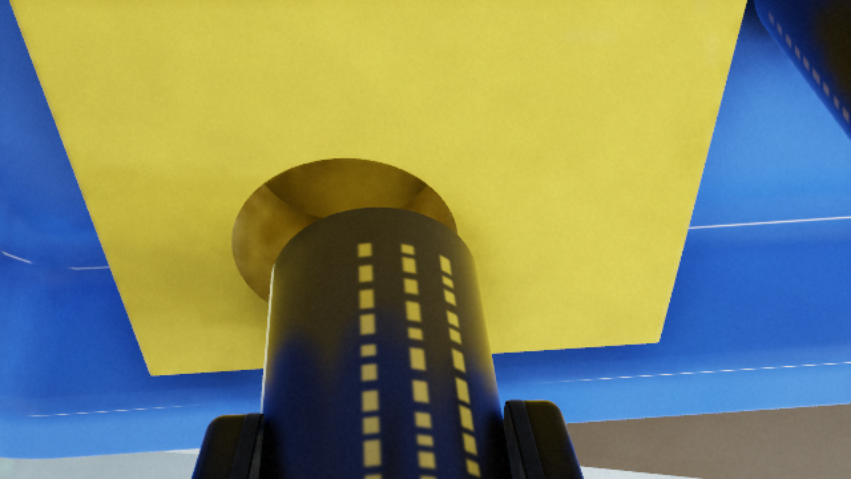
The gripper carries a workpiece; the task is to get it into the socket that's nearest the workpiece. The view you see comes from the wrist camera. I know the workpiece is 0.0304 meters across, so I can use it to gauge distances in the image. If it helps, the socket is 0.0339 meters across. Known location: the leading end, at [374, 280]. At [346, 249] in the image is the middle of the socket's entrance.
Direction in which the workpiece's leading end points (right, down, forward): [-0.08, -0.67, 0.73]
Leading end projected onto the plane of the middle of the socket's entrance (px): [374, 259]
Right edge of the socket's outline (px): [458, 247]
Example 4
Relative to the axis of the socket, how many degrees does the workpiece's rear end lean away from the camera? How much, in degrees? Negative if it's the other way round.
1
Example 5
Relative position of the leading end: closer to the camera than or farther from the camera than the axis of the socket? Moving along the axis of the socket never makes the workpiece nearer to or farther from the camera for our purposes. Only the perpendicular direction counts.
Farther
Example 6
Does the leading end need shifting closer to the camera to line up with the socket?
Yes
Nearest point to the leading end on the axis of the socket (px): [346, 270]
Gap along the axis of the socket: 0.0046 m
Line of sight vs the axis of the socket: 43°
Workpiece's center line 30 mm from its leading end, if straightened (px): [381, 453]
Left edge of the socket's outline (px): [232, 251]
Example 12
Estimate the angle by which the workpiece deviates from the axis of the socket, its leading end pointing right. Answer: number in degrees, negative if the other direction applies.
0
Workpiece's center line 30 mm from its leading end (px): [383, 455]
